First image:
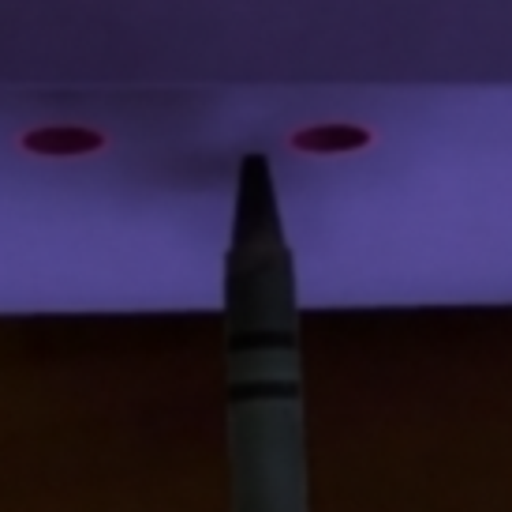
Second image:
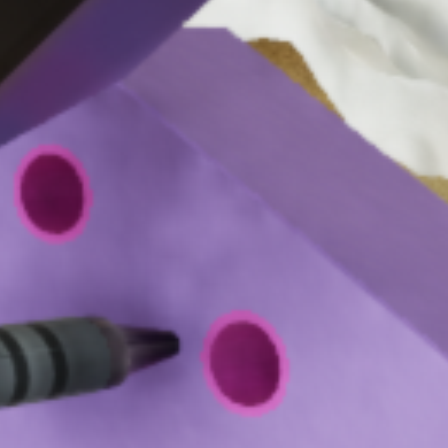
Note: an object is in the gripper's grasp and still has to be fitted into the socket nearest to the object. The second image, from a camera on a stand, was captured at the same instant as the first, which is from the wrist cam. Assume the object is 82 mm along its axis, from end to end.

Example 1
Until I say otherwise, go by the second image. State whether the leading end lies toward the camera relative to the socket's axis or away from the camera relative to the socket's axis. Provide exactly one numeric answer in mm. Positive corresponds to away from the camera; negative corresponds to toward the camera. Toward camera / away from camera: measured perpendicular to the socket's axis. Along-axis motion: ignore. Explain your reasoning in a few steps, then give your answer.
The second image: leading end at [173, 342], socket at [244, 364]
The first image: leading end at [254, 152], socket at [330, 139]
Let g be the gap along the axis, d the offset away from the second image's camera, and s the offset downward in the second image
s ≈ -3.3 mm
In the second image it looks 7.0 mm out along the axis: 0.58 g + 0.81 d + 0.01 s = 7.0
In the first image it looks 0.9 mm out along the axis: 0.93 g + 0.2 d + 0.3 s = 0.9
Solving: g = 0.2 mm, d = 8.5 mm
Answer: 8.5
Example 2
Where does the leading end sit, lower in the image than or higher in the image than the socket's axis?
Higher
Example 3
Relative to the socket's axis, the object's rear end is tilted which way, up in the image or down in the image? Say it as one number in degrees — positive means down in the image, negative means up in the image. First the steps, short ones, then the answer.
Leading end at [173, 342]
20 mm back along its center line: [47, 363]
If it were straight, that would be at [50, 360]
The difference has a component of 2.5 px down in the image
At about 10.27 px/mm, that's 2.5 / 10.27 = 0.2 mm
Its rear end leans asin(0.2 / 20) = 1° that way, so its leading end points up in the image
Answer: 1
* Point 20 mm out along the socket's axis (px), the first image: [343, 308]
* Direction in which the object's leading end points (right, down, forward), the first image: [-0.05, -0.96, 0.27]
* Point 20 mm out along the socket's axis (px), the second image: [125, 383]
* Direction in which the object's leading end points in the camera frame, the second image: [0.55, 0.00, 0.83]
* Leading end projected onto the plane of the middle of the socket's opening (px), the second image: [174, 342]
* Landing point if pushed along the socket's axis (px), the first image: [253, 150]
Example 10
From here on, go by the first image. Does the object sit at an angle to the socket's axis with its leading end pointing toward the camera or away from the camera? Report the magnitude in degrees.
Toward, 1 degree
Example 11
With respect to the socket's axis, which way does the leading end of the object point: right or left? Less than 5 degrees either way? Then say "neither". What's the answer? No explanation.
neither
